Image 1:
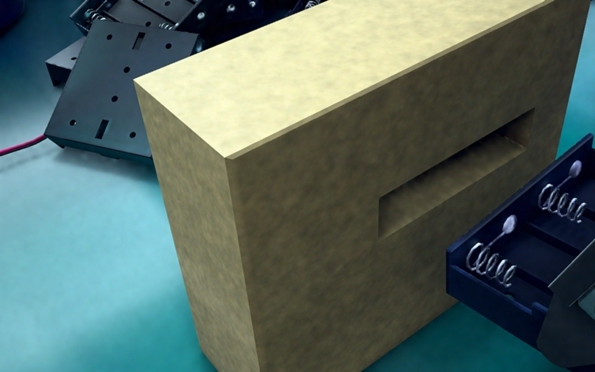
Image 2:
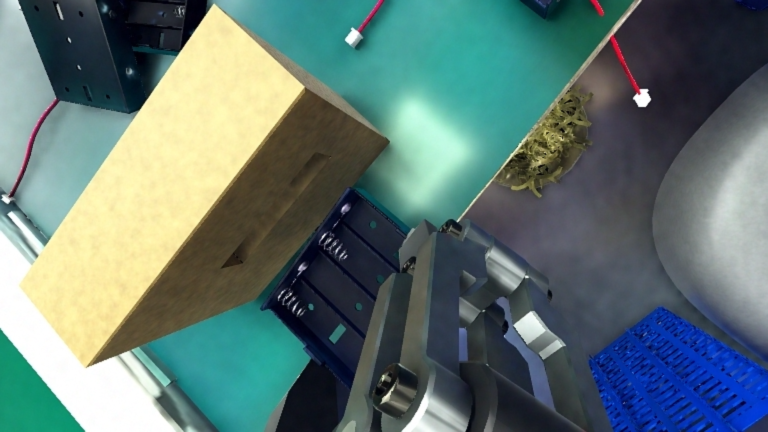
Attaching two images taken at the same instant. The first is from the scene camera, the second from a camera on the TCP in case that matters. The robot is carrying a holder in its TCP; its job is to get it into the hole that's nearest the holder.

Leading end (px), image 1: (518, 207)
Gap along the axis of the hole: 21.1 mm
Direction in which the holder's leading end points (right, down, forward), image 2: [-0.74, -0.63, 0.25]
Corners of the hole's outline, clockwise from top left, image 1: (378, 198), (535, 106), (527, 149), (378, 242)
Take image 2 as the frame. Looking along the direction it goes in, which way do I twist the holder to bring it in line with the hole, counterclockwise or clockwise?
Twist it 2° clockwise.
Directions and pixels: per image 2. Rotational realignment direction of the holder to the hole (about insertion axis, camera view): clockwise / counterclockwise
clockwise
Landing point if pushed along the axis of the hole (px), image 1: (459, 170)
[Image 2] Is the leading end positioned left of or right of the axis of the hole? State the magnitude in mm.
Left, 0.3 mm
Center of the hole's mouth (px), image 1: (460, 171)
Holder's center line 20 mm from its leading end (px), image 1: (587, 240)
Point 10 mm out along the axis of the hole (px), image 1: (486, 188)
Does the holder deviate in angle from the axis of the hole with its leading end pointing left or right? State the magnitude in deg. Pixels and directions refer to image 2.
Left, 2°
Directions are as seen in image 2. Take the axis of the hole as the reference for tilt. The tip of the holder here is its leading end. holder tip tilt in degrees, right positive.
-2
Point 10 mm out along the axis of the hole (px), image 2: (292, 228)
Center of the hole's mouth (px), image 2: (276, 212)
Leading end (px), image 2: (310, 247)
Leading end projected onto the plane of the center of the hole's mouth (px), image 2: (275, 212)
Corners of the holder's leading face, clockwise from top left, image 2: (346, 185), (362, 187), (279, 300), (257, 308)
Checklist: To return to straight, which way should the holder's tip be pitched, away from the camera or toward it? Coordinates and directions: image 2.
The tip should be pitched 5° toward the camera.
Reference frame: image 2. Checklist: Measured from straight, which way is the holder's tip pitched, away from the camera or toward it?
The tip is pitched 5° away from the camera.
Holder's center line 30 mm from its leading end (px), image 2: (363, 297)
